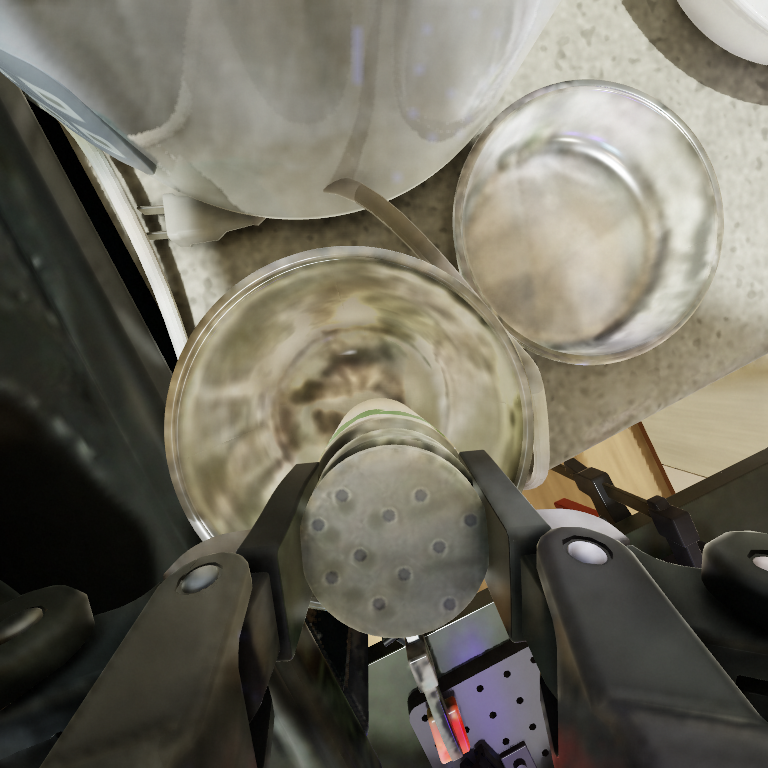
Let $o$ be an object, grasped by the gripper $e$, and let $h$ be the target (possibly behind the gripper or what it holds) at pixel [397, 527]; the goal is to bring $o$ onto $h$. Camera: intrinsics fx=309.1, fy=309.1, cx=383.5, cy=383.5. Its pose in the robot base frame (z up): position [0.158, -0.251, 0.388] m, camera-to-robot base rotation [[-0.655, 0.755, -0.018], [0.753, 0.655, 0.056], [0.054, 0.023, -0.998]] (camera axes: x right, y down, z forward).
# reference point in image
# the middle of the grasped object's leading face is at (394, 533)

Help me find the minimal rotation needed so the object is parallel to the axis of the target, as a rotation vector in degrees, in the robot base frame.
[-2, -2, 0]

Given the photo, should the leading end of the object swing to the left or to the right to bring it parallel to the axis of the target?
left
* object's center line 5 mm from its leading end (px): (395, 546)
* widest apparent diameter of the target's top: 184 px
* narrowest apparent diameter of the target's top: 176 px
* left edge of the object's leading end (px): (305, 549)
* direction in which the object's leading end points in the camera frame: [0.00, -0.03, 1.00]
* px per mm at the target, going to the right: 4.5
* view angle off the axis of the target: 26.7°
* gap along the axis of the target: 2.7 mm
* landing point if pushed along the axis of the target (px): (393, 527)
